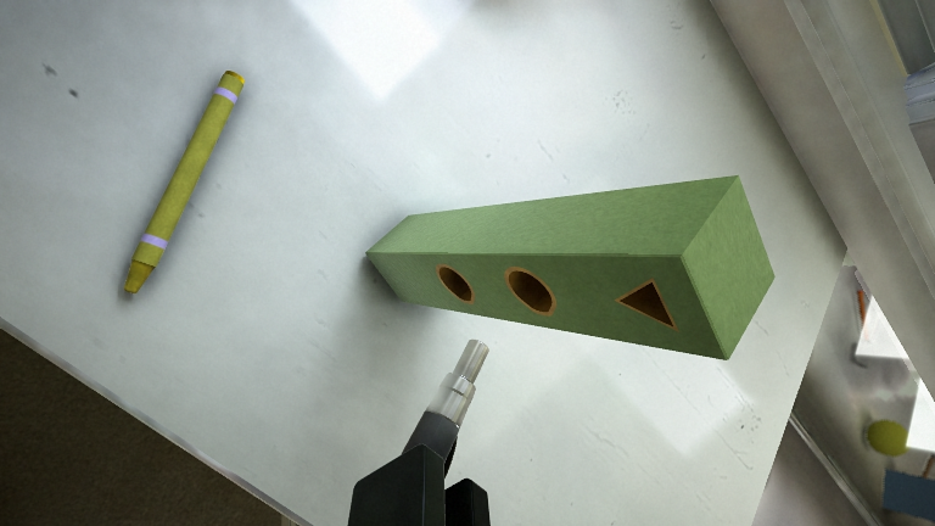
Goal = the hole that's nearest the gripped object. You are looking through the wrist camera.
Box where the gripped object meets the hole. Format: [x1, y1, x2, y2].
[390, 180, 660, 450]
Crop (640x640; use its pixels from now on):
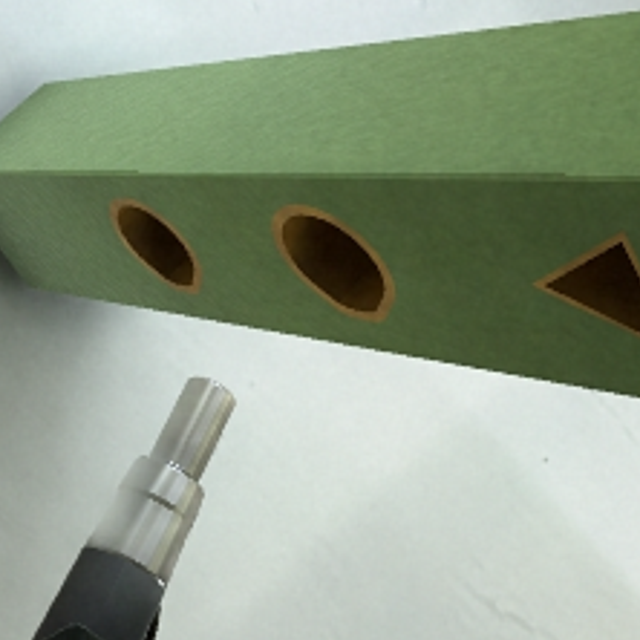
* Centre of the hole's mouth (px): (333, 264)
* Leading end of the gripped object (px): (212, 389)
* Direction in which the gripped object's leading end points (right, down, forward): [0.43, -0.77, 0.48]
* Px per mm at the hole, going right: 8.2

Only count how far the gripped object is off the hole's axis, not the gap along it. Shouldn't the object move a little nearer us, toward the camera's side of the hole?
No
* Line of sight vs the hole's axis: 61.7°
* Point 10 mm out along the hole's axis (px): (285, 319)
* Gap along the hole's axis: 0.0235 m
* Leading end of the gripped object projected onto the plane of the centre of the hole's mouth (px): (333, 253)

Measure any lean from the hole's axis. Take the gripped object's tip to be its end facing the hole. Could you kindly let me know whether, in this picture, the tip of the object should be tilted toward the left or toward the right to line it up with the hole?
The tip should be tilted toward the right.
